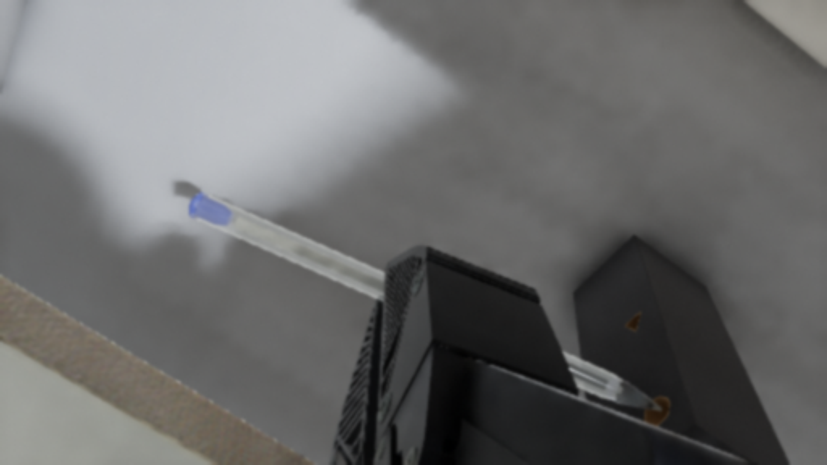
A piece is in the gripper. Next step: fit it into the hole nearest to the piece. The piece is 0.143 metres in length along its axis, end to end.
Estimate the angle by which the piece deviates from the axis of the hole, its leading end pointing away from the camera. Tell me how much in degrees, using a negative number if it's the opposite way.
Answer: -7
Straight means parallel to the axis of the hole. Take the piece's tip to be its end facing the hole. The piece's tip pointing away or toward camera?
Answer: toward
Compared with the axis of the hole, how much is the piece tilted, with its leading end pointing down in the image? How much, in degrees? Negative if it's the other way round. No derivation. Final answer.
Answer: -10
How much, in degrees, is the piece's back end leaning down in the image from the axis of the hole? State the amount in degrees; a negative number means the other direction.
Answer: +10
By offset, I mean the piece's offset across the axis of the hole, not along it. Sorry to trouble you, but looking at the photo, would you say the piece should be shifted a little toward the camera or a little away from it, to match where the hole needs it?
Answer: away
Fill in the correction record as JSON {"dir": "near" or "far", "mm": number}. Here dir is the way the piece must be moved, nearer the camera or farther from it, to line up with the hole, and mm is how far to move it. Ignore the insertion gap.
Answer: {"dir": "far", "mm": 4.0}
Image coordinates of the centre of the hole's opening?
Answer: (656, 411)
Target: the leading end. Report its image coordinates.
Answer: (660, 409)
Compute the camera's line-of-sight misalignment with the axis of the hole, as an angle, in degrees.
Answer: 55°
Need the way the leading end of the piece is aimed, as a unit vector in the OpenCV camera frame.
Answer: [0.91, 0.41, 0.03]
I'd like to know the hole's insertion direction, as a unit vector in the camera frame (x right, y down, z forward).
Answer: [0.82, 0.56, 0.15]
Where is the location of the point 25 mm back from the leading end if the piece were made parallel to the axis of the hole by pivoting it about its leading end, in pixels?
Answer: (592, 363)
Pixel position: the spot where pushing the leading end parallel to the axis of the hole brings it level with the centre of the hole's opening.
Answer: (666, 413)
